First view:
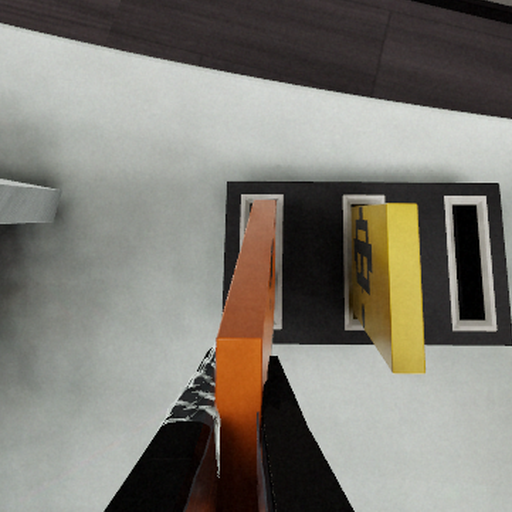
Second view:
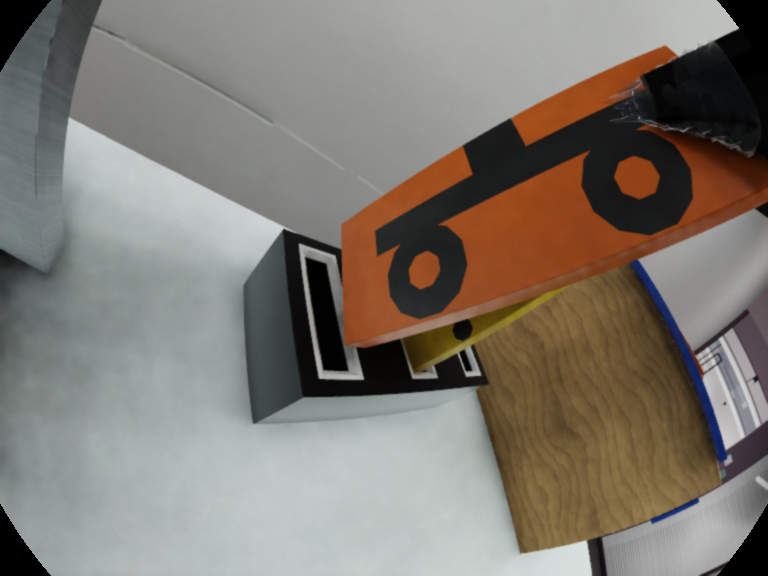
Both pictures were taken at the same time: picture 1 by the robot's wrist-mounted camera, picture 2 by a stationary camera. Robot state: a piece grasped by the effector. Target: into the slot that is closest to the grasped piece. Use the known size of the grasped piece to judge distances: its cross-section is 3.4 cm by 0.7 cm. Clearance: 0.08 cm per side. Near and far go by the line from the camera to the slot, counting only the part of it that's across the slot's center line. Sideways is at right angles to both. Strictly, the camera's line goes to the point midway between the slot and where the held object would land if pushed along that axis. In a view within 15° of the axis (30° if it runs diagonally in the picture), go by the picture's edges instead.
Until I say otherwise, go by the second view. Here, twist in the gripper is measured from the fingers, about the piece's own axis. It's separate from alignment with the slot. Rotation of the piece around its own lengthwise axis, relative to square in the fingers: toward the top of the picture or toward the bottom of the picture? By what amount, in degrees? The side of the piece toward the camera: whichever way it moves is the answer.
up, 1 deg

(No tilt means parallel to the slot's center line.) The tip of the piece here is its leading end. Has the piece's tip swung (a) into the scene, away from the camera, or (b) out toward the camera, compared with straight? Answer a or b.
a

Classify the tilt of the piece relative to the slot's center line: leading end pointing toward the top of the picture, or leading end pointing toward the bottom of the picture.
up

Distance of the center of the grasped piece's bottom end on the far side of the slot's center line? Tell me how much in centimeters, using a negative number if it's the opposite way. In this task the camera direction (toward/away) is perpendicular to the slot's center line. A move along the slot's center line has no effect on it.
0.25

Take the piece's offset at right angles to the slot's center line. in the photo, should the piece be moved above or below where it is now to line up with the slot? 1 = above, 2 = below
2
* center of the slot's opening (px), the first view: (260, 259)
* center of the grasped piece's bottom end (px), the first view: (264, 254)
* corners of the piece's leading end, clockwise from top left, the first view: (253, 199), (276, 199), (274, 310), (251, 310)
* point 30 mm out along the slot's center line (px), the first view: (255, 268)
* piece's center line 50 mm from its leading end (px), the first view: (254, 327)
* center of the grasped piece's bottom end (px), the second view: (351, 282)
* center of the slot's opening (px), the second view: (327, 307)
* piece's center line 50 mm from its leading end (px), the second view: (537, 192)
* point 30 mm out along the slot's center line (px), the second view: (406, 239)
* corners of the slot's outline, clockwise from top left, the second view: (304, 249), (332, 258), (357, 373), (323, 371)
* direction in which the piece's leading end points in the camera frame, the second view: [-0.72, 0.31, 0.62]
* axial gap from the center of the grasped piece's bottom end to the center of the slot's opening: 0.96 cm
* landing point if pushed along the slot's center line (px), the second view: (330, 301)
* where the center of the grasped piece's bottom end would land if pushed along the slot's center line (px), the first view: (265, 252)

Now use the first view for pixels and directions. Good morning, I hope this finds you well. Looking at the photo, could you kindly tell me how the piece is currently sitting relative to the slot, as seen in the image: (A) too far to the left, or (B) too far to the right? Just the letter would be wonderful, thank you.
B

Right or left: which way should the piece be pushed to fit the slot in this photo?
It should be pushed to the left.

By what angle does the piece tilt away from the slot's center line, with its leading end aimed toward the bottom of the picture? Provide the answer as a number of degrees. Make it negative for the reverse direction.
-14
